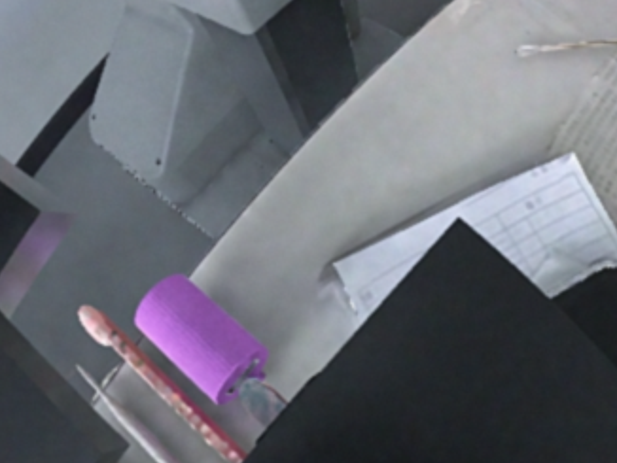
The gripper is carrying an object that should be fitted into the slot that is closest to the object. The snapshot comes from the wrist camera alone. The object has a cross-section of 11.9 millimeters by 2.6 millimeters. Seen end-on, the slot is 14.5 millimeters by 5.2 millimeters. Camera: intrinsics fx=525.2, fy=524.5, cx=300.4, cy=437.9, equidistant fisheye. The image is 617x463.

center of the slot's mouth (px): (242, 377)
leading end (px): (241, 382)
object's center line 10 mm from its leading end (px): (263, 403)
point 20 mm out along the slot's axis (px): (285, 417)
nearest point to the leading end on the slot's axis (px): (248, 382)
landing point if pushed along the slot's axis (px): (236, 377)
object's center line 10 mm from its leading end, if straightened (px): (263, 403)

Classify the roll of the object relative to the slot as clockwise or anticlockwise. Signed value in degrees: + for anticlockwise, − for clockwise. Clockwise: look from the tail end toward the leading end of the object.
12

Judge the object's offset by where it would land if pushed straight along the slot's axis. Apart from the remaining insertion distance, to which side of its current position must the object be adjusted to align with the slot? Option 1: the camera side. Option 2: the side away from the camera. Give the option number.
2

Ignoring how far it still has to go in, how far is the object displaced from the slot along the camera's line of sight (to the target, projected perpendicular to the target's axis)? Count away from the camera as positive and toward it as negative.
-5.1 mm

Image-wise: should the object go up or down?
Up

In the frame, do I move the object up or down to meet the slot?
up

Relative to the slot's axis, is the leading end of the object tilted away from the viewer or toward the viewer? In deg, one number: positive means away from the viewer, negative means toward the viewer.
0
